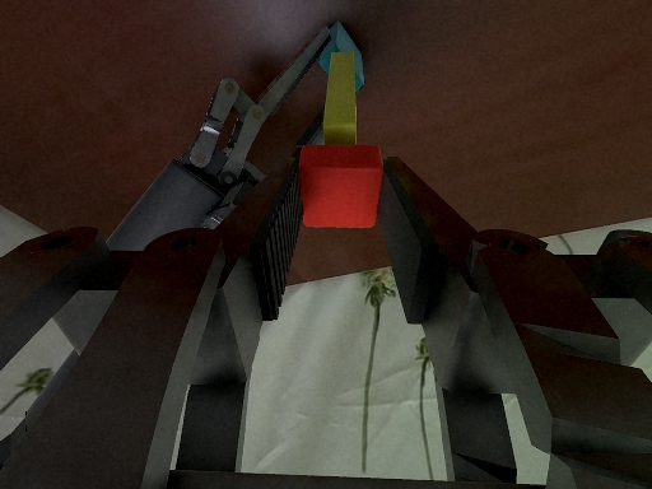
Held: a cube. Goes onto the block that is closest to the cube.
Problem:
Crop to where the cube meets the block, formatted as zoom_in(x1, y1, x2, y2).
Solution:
zoom_in(290, 80, 420, 210)
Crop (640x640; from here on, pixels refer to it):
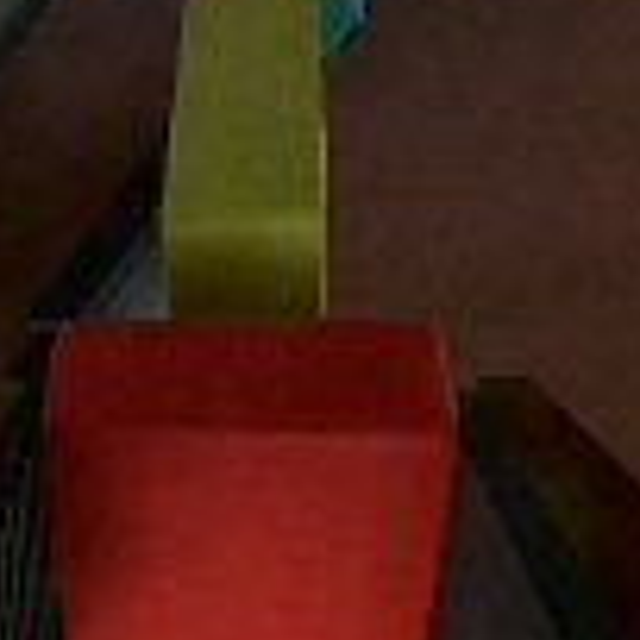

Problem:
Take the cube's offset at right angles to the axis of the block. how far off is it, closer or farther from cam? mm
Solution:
farther, 3.4 mm

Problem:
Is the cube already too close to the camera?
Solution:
No

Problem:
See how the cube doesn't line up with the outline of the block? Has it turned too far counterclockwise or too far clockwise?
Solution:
clockwise

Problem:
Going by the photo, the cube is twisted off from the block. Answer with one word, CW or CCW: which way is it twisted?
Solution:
CW
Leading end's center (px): [244, 476]
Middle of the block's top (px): [244, 378]
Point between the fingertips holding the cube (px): [245, 520]
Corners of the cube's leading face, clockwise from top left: [53, 312], [447, 314], [401, 612], [79, 608]
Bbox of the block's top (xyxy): [157, 218, 329, 511]
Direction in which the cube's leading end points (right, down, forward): [0.03, -0.77, 0.64]
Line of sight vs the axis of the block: 32 degrees
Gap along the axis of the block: 9.3 mm
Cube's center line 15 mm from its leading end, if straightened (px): [242, 595]
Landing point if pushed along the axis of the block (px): [245, 412]
